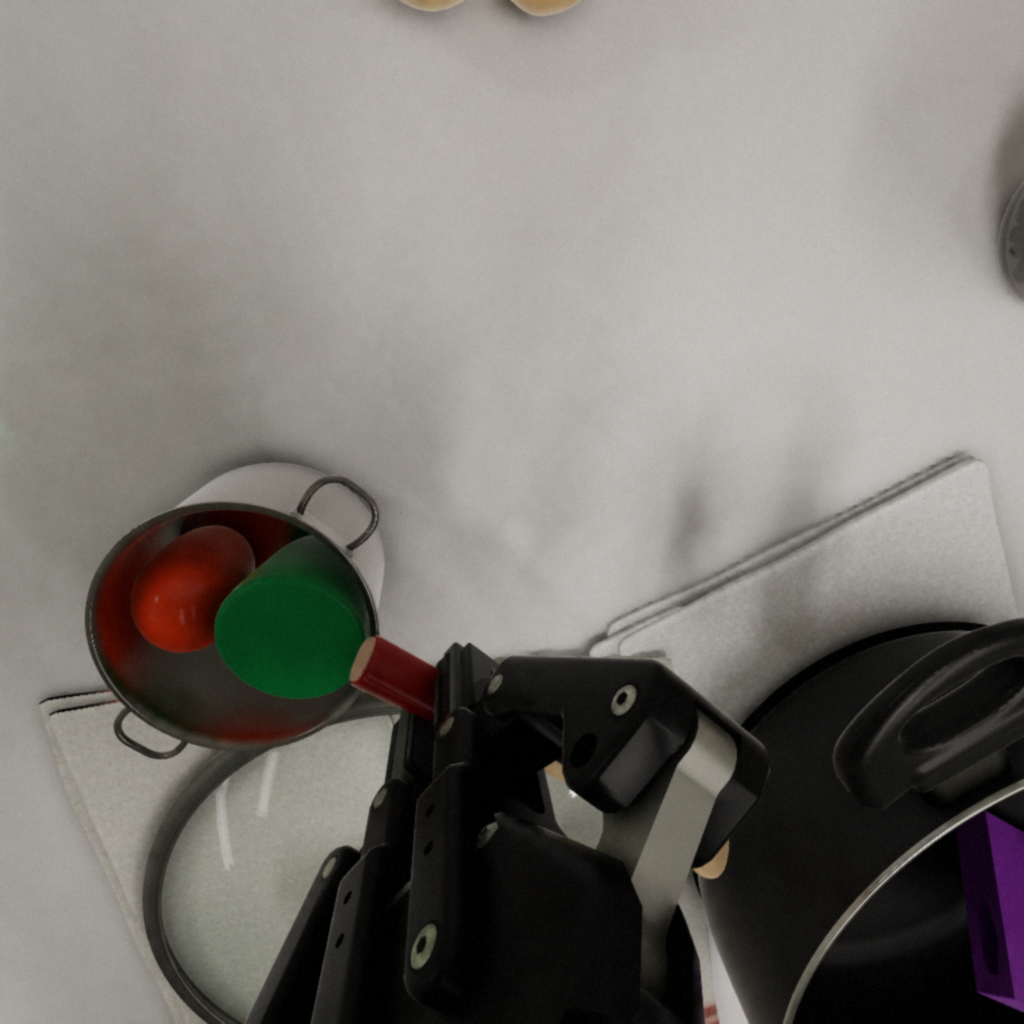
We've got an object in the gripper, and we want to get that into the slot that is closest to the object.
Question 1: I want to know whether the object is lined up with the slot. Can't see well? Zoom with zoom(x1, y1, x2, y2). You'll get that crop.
zoom(644, 644, 1024, 1024)
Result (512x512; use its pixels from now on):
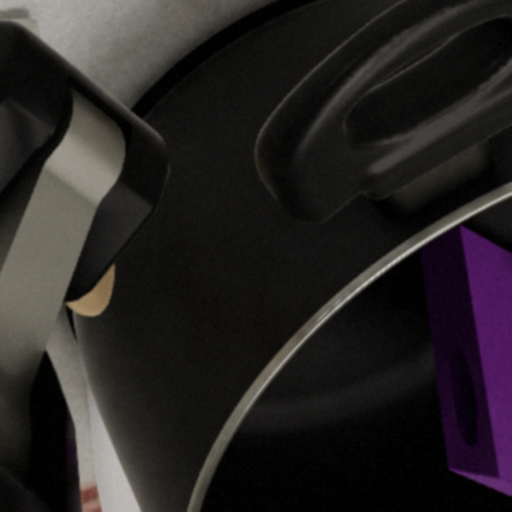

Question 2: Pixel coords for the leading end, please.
[110, 272]

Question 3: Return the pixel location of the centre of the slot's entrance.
[463, 394]

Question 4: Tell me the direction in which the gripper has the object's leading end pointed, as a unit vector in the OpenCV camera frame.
[0.71, 0.53, 0.45]

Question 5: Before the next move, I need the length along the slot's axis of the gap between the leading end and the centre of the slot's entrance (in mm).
168.2 mm

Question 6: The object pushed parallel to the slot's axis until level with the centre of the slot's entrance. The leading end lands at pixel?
[457, 429]

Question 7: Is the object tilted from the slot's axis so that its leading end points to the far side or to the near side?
far side

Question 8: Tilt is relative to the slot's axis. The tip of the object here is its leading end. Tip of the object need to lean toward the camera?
Yes

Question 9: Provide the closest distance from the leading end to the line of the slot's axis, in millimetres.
11.8 mm
